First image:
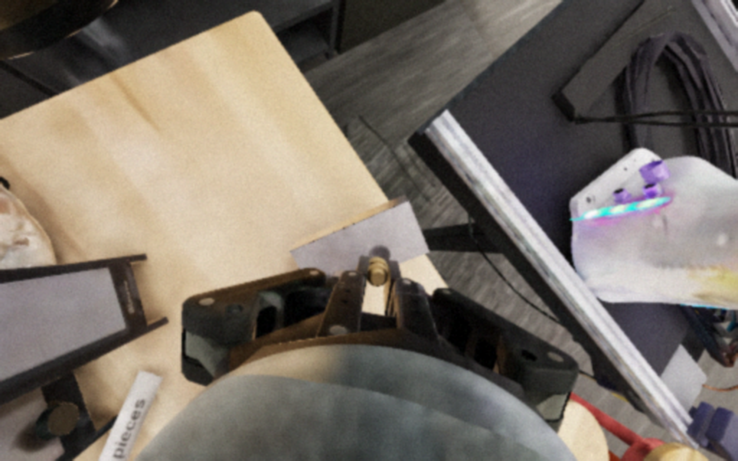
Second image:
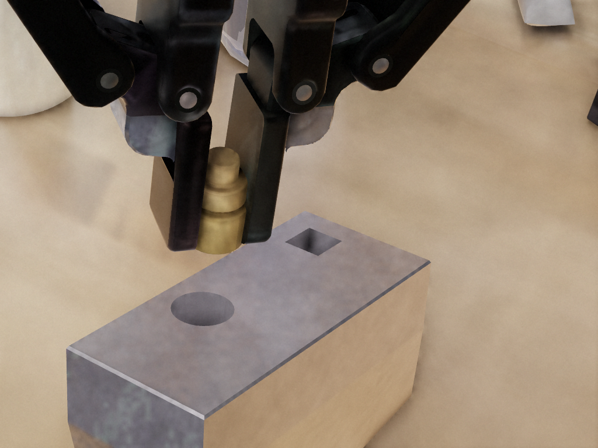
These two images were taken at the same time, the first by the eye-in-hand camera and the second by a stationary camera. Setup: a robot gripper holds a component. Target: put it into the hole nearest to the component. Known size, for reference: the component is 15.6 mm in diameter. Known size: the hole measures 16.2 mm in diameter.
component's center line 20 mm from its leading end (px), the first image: (377, 276)
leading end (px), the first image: (376, 268)
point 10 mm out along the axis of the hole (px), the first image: (379, 260)
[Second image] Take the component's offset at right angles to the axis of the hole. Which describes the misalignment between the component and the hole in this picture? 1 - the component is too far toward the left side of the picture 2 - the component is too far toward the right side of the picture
2
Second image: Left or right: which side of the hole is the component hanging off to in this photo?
right
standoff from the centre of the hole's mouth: 0.0204 m
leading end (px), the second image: (213, 234)
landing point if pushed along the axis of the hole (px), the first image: (376, 255)
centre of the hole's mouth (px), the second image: (202, 308)
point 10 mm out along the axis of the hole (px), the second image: (203, 274)
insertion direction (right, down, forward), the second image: [-0.06, 0.88, 0.47]
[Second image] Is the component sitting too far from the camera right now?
Yes
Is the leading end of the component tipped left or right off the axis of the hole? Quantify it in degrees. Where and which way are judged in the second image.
left, 4 degrees
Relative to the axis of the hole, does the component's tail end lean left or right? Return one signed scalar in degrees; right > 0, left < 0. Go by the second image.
4
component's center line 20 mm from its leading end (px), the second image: (221, 170)
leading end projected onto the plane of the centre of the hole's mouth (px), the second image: (210, 305)
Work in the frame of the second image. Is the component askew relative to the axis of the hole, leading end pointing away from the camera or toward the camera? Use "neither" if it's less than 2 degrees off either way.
away
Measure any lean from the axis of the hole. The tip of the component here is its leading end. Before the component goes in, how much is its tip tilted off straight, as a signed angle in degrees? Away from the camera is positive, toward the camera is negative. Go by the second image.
+11°
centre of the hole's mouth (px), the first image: (379, 255)
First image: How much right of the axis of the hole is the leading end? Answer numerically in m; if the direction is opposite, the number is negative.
-0.0025
